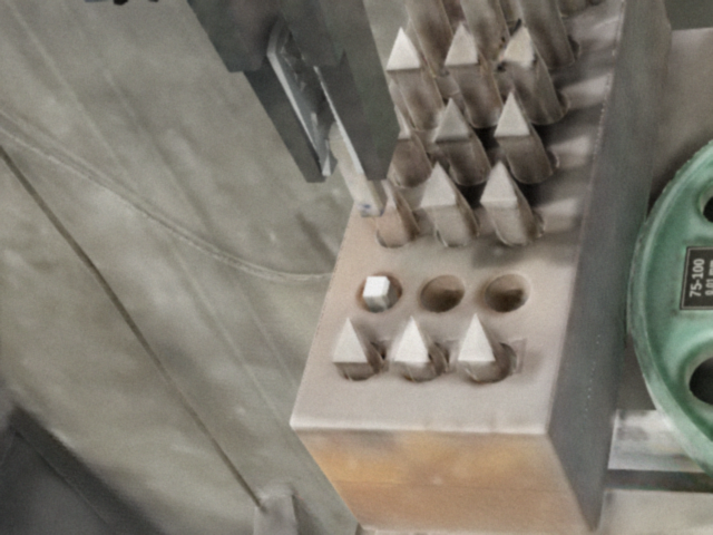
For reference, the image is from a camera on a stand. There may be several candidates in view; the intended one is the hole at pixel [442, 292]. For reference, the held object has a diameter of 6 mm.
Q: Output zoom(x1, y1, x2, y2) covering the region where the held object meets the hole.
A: zoom(290, 180, 510, 400)
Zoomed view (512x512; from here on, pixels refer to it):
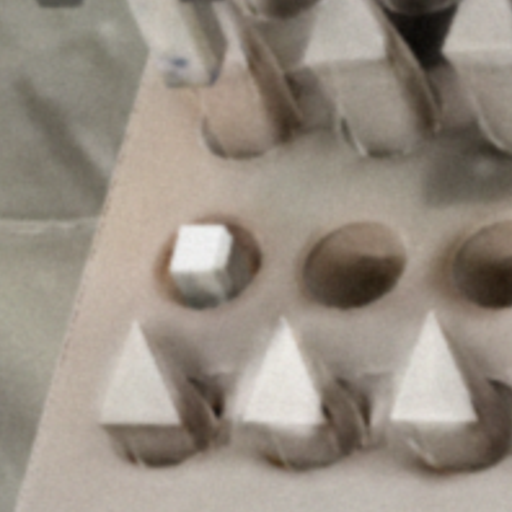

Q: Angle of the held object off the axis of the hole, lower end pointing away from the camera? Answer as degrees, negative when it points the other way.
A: -2
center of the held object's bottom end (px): (200, 65)
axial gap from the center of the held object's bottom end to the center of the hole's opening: 28.6 mm
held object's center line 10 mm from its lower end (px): (171, 0)
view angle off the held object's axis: 46 degrees
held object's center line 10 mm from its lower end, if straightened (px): (169, 4)
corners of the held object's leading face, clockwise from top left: (179, 45), (233, 43), (221, 86), (167, 88)

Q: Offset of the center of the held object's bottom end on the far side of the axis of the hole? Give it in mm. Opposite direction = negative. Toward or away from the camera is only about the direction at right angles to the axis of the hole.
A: 8.8
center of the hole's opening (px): (353, 261)

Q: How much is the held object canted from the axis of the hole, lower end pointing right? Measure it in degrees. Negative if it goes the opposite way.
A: -2
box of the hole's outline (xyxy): [300, 217, 407, 306]
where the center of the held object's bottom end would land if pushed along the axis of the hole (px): (281, 228)
